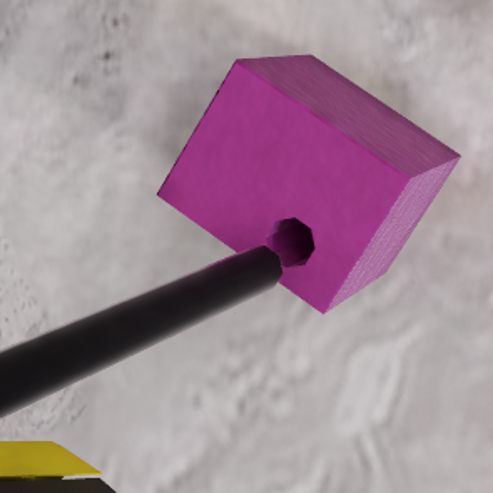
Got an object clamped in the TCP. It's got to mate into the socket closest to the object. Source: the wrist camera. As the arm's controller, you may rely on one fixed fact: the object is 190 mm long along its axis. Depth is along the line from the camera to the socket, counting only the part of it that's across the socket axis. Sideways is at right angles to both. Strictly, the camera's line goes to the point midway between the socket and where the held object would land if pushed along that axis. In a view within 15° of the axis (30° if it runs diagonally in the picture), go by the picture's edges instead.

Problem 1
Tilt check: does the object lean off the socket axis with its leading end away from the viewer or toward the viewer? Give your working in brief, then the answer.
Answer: If it were straight, the object would be seen about 22° from end-on
It's seen about 29° from end-on
Its tail end leans 29 - 22 = 7° away from the viewer, so its leading end points toward the viewer
=> toward
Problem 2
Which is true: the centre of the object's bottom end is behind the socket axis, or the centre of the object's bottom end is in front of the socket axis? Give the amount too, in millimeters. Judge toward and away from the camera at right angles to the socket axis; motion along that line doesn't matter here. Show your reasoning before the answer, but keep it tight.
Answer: Leading end at [266, 265], socket at [290, 242]
Gap along the axis ≈ 11.1 mm
Pushed straight in, it lands at [285, 256]
Its miss has a component of 10.2 px away from the viewer
Scale that way ≈ 4.87 px/mm
Offset = 10.2 / 4.87 = 2.1 mm
=> 2.1 mm behind
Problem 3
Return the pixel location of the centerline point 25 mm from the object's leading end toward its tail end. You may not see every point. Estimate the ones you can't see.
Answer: [200, 295]
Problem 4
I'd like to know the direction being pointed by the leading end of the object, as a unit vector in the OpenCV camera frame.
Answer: [0.41, -0.14, 0.90]
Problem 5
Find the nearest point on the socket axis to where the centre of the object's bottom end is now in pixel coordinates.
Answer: [271, 251]
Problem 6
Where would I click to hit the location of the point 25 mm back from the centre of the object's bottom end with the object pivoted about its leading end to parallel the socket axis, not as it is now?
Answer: [217, 290]
